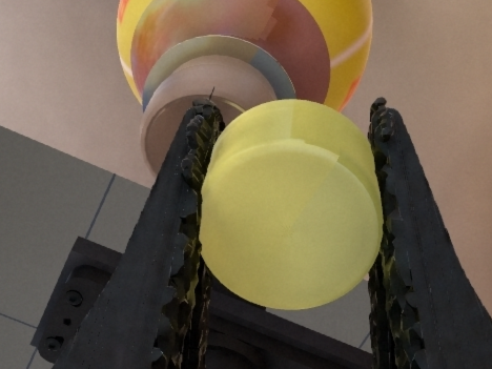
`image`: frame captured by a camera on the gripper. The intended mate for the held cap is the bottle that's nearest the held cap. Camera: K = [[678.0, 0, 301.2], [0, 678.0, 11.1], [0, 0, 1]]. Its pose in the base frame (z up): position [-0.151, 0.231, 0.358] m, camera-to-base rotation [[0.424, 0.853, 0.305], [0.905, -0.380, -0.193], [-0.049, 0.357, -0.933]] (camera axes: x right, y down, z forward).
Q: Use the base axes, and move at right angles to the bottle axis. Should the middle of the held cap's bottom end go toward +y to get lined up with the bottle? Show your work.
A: Move to the right ≈ -16.7 mm, along [0.60, 0.80, 0.00]
Move away from the viewer ≈ 2.6 mm, along [0.80, -0.60, 0.00]
y: -16.7 × 0.8 + 2.6 × -0.6 = -14.9 mm
So: no
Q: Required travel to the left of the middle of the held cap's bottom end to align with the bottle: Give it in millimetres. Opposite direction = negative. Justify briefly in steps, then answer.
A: Leading end at x=292, y=178, bottle at x=205, y=149
Gap along the axis ≈ 7.1 mm
Pushed straight on, it lands at x=295, y=156
Its miss has a component of 88.9 px to the right
Scale that way ≈ 5.31 px/mm
Offset = 88.9 / 5.31 = 16.7 mm
So: 16.7
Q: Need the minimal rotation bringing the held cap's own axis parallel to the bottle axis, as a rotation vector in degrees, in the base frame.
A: [4, 6, 0]
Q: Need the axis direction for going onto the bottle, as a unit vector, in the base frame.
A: [0.00, 0.00, -1.00]
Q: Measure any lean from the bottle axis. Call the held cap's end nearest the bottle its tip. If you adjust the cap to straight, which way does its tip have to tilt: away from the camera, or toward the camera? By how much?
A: Toward the camera, 7 degrees
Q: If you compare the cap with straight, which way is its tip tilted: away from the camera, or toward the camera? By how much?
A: Away from the camera, 7 degrees
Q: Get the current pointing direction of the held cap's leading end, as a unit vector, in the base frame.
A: [0.10, -0.07, -0.99]
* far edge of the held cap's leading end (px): x=275, y=252
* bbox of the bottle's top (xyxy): [140, 91, 271, 204]
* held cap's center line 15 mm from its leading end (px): x=288, y=224
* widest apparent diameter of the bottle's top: 133 px
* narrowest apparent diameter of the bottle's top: 113 px
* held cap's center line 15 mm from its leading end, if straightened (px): x=287, y=234
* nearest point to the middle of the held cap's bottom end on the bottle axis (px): x=198, y=171
